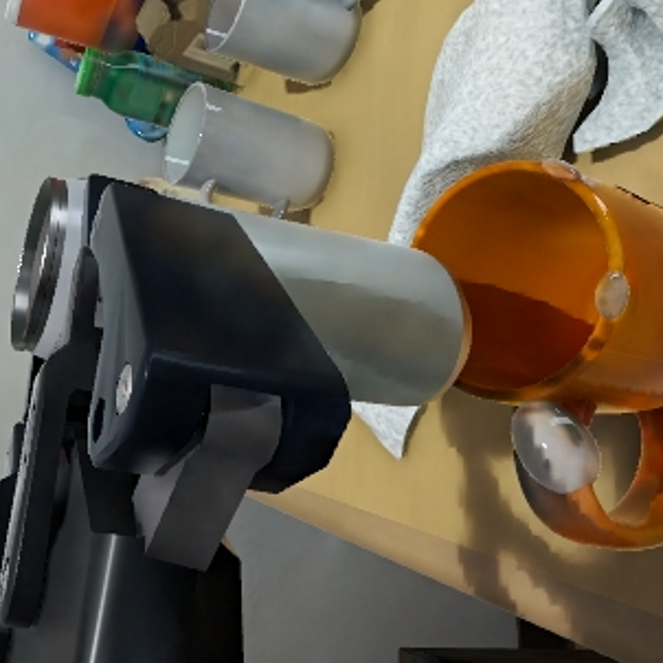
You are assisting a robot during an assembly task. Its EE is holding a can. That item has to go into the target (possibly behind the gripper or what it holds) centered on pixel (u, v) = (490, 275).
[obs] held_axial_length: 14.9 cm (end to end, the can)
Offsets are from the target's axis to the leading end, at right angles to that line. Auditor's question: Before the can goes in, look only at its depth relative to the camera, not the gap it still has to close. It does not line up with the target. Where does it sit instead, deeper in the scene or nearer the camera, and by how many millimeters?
Deeper in the scene, 15 mm
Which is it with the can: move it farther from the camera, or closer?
Move it closer to the camera, 15 mm.
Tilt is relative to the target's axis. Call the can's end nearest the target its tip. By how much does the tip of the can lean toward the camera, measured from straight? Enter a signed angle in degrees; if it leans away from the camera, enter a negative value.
-2°
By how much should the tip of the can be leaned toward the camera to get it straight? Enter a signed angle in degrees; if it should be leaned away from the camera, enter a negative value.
2°
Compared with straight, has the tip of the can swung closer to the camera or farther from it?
farther
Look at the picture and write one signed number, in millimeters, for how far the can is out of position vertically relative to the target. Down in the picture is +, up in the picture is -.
+25 mm
